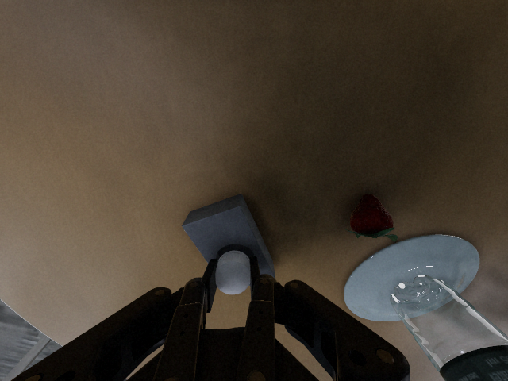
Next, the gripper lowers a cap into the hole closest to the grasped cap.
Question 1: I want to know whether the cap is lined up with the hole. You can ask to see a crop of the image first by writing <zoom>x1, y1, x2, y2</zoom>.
<zoom>180, 220, 280, 320</zoom>
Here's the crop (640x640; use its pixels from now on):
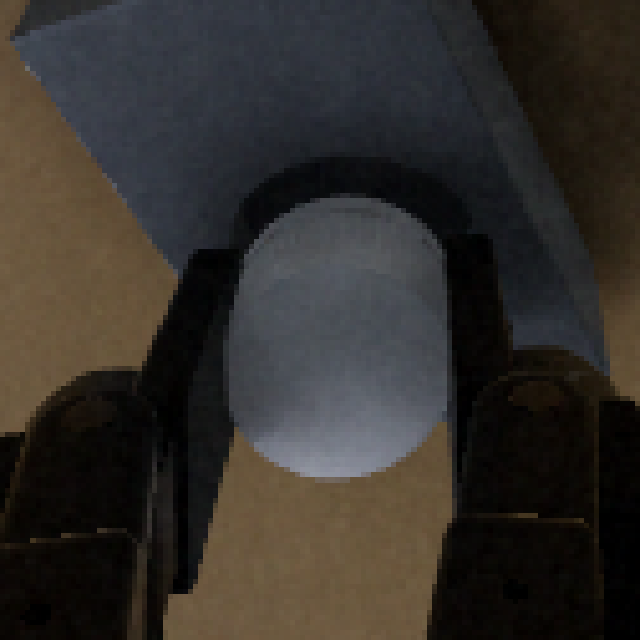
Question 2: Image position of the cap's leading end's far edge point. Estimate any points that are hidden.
(335,403)
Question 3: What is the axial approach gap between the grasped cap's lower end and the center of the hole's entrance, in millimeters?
5.7 mm
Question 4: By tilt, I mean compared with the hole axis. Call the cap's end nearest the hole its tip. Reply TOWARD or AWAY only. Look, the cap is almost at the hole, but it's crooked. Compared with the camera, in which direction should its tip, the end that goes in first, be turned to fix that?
TOWARD
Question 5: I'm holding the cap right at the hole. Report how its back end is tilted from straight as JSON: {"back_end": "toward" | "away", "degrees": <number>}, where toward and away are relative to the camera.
{"back_end": "toward", "degrees": 19.8}
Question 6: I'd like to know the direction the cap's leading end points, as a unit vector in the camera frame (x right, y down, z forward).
[-0.05, -0.11, 0.99]
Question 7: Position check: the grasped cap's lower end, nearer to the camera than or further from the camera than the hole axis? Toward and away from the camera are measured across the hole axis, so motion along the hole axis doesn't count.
further
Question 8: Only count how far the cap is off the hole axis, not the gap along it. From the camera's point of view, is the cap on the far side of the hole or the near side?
The far side
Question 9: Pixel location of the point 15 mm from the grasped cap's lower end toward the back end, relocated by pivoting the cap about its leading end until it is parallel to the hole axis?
(336,397)
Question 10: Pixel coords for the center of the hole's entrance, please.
(354,251)
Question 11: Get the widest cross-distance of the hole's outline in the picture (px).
251 px
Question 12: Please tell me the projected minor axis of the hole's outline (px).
181 px
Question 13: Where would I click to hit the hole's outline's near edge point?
(363,155)
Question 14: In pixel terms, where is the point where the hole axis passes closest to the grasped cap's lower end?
(351,283)
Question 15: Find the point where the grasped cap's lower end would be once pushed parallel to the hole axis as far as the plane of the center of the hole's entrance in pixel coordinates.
(348,268)
